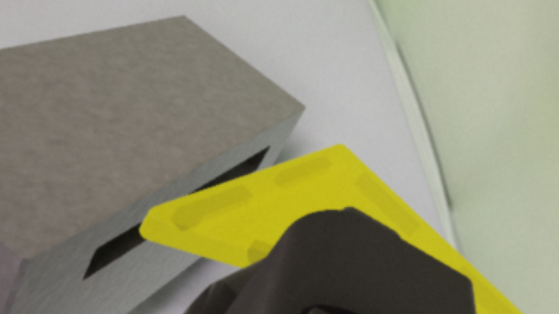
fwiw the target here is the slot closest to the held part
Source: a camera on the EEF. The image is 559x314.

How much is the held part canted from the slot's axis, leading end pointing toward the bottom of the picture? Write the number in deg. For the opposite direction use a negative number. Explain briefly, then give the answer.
Leading end at (258,177)
10 mm back along its center line: (290,208)
If it were straight, that would be at (294,204)
The difference has a component of 5.9 px toward the bottom of the picture
At about 4.65 px/mm, that's 5.9 / 4.65 = 1.3 mm
Its back end leans asin(1.3 / 10) = 7° that way, so its leading end points toward the top of the picture
So: -7
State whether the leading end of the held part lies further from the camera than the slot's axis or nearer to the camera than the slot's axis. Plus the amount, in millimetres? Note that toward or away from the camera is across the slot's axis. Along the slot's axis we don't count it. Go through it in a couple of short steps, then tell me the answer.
Leading end at (258,177), slot at (193,200)
Gap along the axis ≈ 13.1 mm
Pushed straight in, it lands at (210,141)
Its miss has a component of 23.2 px nearer to the camera
Scale that way ≈ 1.22 px/mm
Offset = 23.2 / 1.22 = 19.0 mm
So: 19.0 mm nearer
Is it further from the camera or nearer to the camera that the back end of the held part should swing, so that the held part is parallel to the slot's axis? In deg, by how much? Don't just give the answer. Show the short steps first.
Leading end at (258,177)
10 mm back along its center line: (290,208)
If it were straight, that would be at (294,204)
The difference has a component of 0.7 px nearer to the camera
At about 0.71 px/mm, that's 0.7 / 0.71 = 1.0 mm
Its back end leans asin(1.0 / 10) = 6° that way, so its leading end points further from the camera
So: 6 deg further
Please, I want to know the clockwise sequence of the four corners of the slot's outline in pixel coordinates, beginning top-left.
(96,248), (271,144), (257,169), (81,281)
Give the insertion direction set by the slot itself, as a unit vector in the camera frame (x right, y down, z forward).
[-0.79, -0.60, 0.06]
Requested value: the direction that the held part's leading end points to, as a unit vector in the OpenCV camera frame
[-0.71, -0.69, 0.16]
